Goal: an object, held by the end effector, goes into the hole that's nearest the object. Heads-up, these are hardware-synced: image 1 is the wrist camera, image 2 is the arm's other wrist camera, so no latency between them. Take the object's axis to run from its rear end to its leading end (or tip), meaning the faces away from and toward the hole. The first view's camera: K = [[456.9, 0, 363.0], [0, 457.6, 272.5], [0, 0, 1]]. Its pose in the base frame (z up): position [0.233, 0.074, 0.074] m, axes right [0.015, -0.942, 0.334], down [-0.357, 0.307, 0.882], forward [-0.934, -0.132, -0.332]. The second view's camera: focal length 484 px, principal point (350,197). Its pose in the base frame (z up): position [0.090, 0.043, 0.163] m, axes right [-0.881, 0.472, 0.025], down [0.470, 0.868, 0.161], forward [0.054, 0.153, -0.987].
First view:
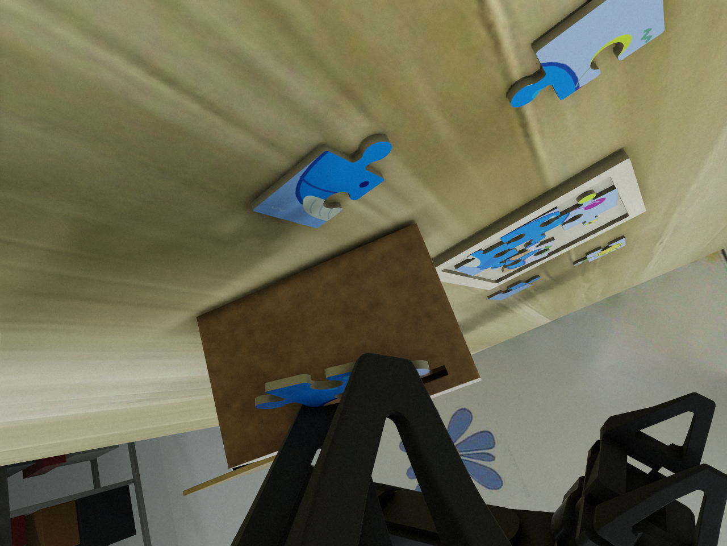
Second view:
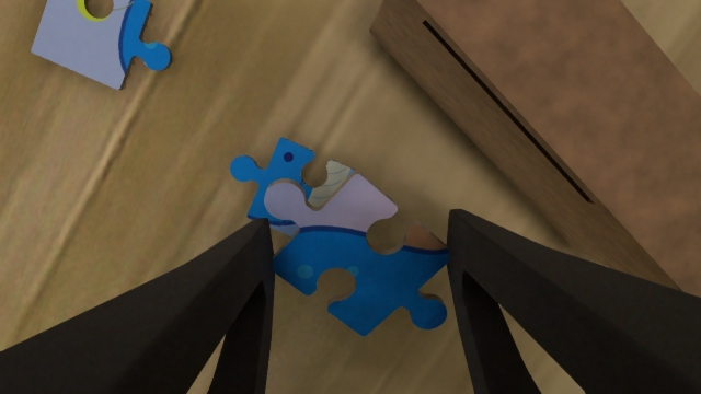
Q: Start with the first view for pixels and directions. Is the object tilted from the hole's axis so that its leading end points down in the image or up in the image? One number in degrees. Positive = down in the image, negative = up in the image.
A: 8.7
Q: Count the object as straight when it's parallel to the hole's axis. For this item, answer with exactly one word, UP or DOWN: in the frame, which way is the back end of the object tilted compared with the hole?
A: UP
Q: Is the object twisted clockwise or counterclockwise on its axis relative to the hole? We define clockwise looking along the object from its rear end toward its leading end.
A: clockwise
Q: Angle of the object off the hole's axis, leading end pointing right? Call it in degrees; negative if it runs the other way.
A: 5.5
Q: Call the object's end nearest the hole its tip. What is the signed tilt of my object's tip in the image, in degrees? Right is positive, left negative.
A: 5.5°
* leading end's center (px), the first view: (357,394)
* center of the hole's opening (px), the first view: (378,395)
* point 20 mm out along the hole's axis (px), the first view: (364,394)
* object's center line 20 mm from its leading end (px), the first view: (331,383)
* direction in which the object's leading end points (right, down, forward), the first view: [0.35, 0.39, 0.85]
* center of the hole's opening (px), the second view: (510,115)
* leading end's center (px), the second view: (407,213)
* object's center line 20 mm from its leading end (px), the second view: (346,272)
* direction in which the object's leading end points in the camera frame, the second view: [0.67, -0.69, -0.27]
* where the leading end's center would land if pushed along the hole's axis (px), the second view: (509,114)
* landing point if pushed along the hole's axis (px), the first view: (379,395)
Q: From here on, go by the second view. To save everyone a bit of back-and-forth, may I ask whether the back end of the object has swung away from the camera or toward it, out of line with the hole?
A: Away
